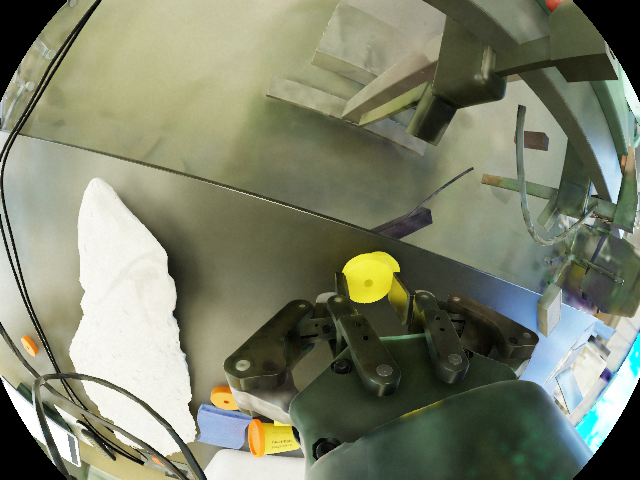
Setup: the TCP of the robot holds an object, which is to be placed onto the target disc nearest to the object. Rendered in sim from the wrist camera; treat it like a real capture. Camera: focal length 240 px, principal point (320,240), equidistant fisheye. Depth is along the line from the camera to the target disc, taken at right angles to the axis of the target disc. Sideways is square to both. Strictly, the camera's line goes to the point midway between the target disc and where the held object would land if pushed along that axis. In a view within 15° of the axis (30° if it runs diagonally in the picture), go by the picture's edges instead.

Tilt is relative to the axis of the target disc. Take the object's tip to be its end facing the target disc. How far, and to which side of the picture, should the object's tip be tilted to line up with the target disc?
11° to the left
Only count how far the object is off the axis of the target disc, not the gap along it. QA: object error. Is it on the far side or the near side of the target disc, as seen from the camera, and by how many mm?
Near side, 15.1 mm
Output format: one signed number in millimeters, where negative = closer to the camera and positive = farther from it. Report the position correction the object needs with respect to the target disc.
15.1
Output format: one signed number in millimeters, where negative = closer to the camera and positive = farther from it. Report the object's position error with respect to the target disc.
-15.1
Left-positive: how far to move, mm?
-7.0 mm
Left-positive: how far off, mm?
7.0 mm
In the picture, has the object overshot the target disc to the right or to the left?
It has overshot to the left.
